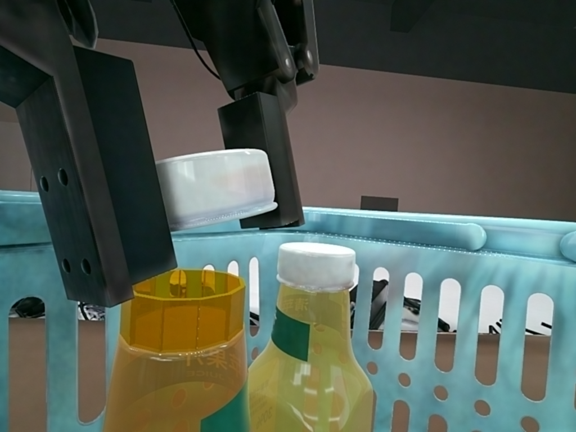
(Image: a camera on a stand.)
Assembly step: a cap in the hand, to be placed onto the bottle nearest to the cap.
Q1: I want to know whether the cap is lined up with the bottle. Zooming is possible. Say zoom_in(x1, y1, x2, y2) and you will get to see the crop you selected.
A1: zoom_in(80, 80, 370, 370)
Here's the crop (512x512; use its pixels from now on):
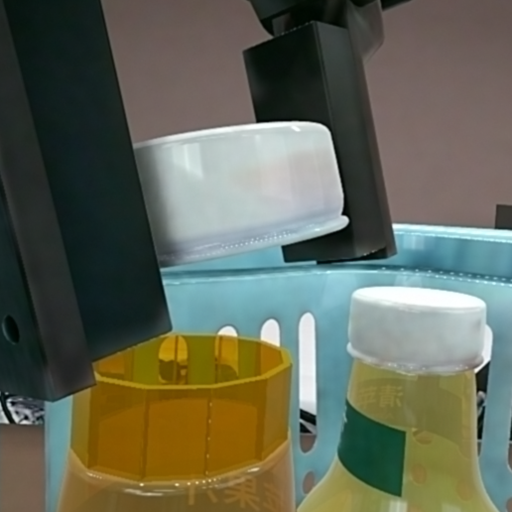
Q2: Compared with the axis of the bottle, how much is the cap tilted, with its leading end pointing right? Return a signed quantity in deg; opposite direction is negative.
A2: 14.7
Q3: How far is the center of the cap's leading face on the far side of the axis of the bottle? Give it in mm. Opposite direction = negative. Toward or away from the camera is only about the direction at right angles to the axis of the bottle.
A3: 2.0
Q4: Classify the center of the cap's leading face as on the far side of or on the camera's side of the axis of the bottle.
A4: Far side
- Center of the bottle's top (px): (191, 356)
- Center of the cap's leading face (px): (235, 245)
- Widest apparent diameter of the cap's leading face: 244 px
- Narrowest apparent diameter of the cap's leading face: 17 px
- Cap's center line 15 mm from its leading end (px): (217, 157)
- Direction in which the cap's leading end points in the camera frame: [0.18, 0.98, 0.11]
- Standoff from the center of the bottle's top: 18.4 mm
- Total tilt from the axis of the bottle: 14.7°
